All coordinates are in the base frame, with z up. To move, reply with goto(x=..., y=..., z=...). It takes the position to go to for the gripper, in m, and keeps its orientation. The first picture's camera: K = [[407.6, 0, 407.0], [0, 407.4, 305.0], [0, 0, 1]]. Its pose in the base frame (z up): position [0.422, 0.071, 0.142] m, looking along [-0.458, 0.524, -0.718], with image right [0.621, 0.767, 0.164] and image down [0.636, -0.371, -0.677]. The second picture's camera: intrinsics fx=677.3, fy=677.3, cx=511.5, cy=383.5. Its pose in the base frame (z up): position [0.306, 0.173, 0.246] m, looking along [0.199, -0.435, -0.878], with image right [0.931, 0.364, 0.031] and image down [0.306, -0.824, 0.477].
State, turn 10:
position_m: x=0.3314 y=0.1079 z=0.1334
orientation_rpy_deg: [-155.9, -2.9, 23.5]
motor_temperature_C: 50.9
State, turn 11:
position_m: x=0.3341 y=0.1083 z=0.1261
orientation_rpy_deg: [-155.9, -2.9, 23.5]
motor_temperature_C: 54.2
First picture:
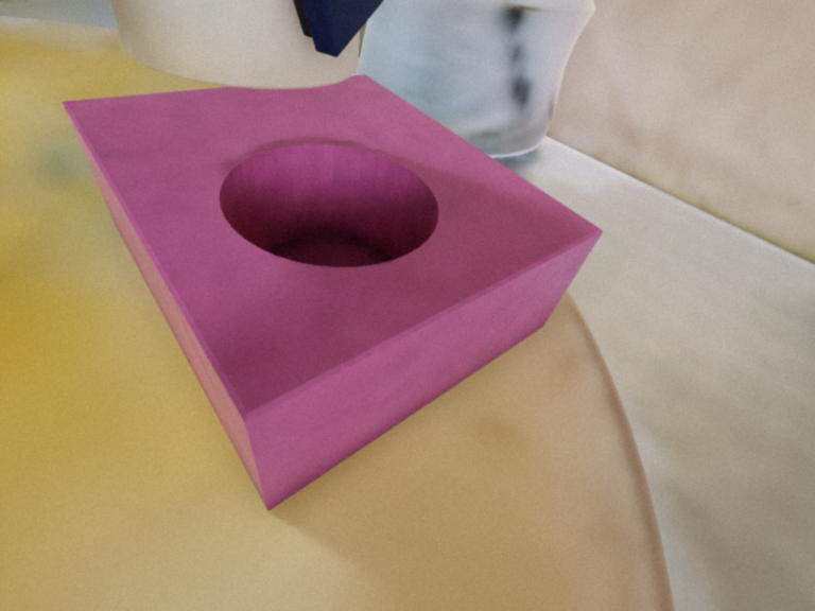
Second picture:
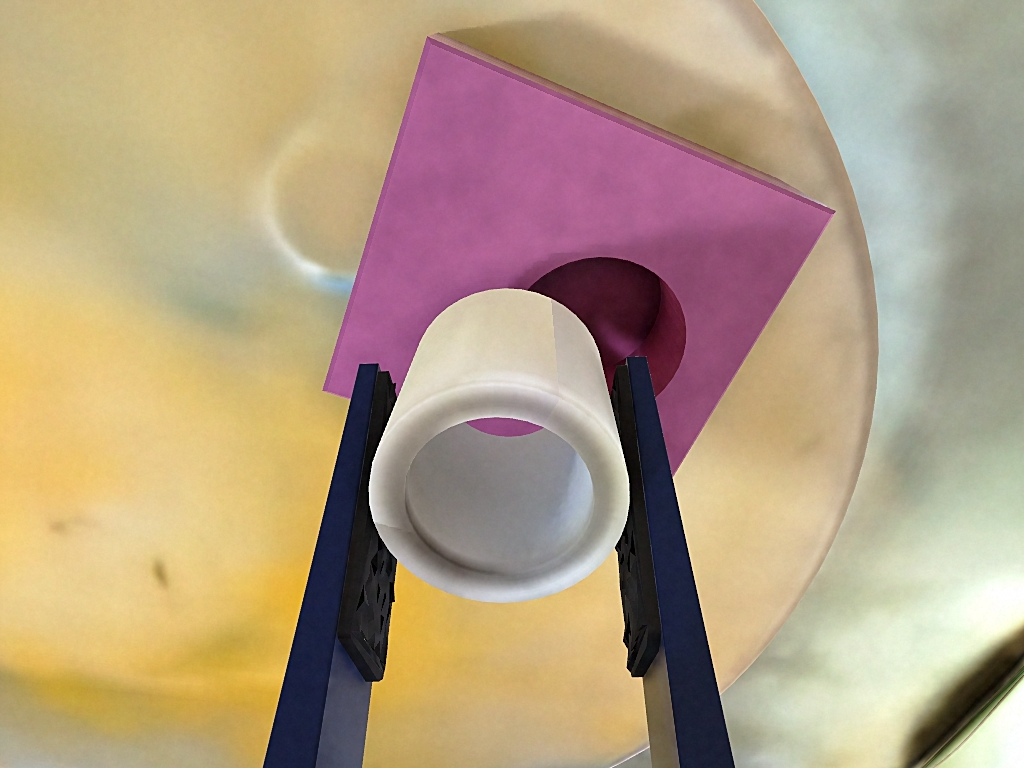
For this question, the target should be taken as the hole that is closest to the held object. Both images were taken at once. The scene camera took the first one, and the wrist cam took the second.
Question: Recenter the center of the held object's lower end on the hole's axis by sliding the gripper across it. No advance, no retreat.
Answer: goto(x=0.3559, y=0.1148, z=0.1261)
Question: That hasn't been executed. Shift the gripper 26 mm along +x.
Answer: goto(x=0.3601, y=0.1083, z=0.1261)
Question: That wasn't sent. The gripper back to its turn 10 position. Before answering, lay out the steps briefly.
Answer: Now at x=0.3341 y=0.1083 z=0.1261
Move by x=-0.0027 y=-0.0004 z=0.0073
x: 0.3341 - 0.0027 = 0.3314
y: 0.1083 - 0.0004 = 0.1079
z: 0.1261 + 0.0073 = 0.1334
So: goto(x=0.3314, y=0.1079, z=0.1334)
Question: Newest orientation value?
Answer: [-155.9, -2.9, 23.5]
